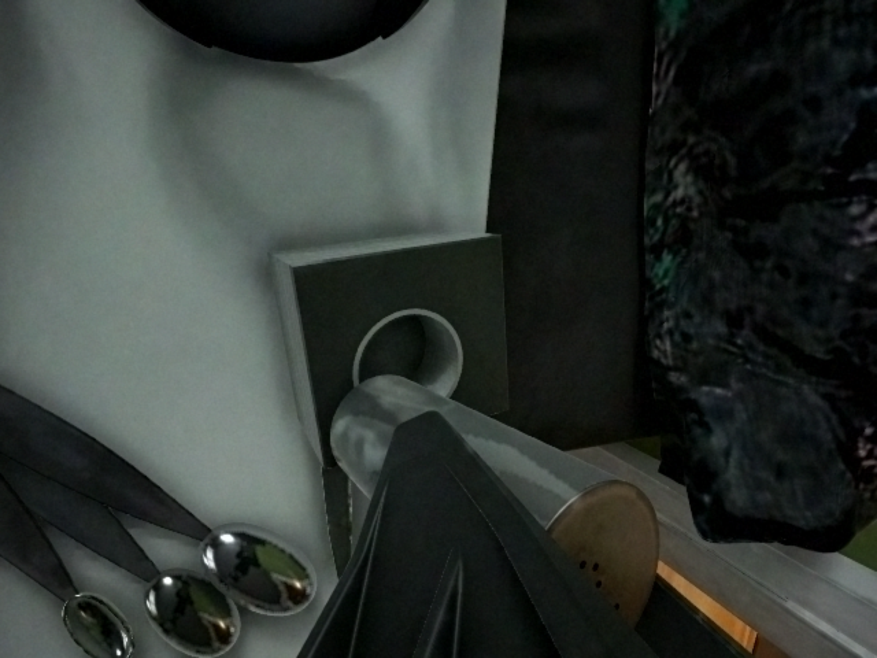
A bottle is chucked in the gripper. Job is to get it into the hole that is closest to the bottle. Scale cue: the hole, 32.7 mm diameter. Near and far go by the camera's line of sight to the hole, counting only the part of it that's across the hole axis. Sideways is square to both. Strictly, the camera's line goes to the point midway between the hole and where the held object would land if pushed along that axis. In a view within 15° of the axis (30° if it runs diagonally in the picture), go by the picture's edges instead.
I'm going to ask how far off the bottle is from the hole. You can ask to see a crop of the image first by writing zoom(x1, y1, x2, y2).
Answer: zoom(240, 170, 720, 650)
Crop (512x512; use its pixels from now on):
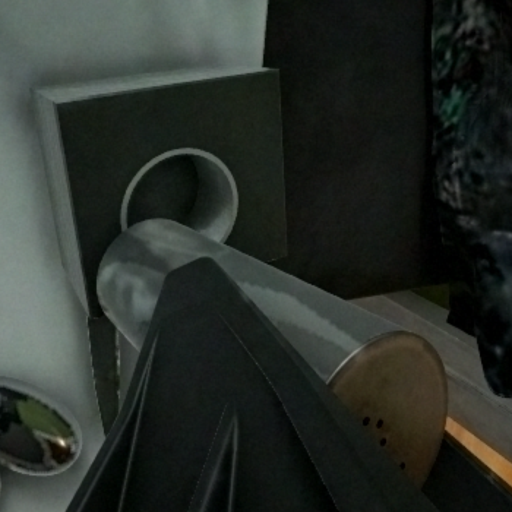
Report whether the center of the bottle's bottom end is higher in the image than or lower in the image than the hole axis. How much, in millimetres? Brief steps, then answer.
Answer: Leading end at [153, 275], hole at [182, 210]
Gap along the axis ≈ 2.6 mm
Pushed straight in, it lands at [149, 272]
Its miss has a component of 67.3 px toward the bottom of the picture
Scale that way ≈ 3.62 px/mm
Offset = 67.3 / 3.62 = 18.6 mm
=> 18.6 mm lower
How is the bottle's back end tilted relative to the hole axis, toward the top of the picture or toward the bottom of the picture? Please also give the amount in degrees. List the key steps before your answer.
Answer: Leading end at [153, 275]
50 mm back along its center line: [261, 354]
If it were straight, that would be at [246, 380]
The difference has a component of 29.4 px toward the top of the picture
At about 5.39 px/mm, that's 29.4 / 5.39 = 5.5 mm
Its back end leans asin(5.5 / 50) = 6° that way, so its leading end points toward the bottom of the picture
=> 6° up
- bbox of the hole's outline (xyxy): [126, 153, 233, 265]
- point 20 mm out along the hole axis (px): [215, 234]
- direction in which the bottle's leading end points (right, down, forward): [-0.51, -0.12, 0.85]
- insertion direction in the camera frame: [-0.45, -0.22, 0.86]
